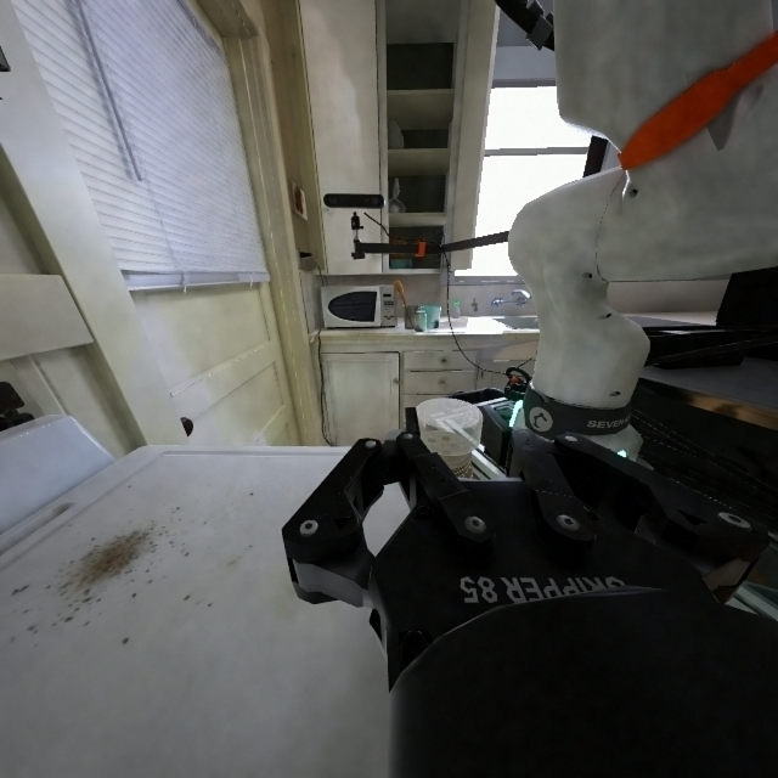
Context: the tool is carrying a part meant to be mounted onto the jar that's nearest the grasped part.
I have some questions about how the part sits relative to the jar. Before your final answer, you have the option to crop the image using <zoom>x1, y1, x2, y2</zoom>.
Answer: <zoom>380, 360, 510, 490</zoom>
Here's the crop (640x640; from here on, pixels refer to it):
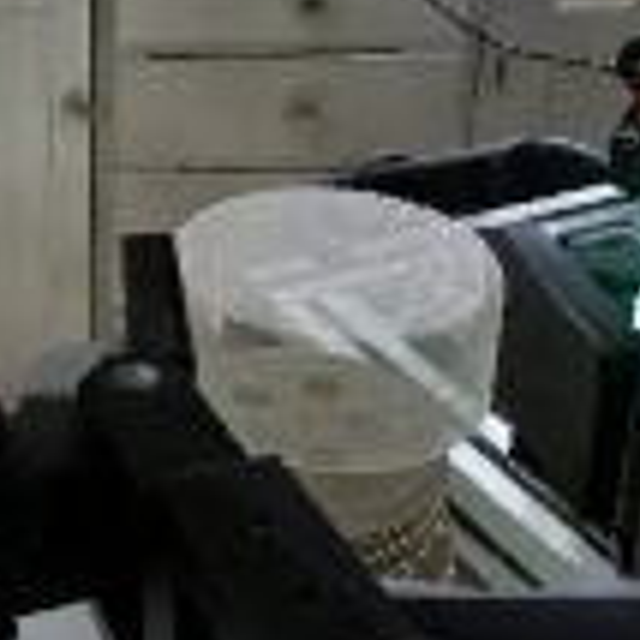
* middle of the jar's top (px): (303, 419)
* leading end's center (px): (323, 370)
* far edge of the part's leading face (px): (328, 291)
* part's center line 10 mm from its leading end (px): (327, 308)
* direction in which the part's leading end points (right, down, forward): [0.04, 0.92, 0.39]
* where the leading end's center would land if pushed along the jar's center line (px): (320, 422)
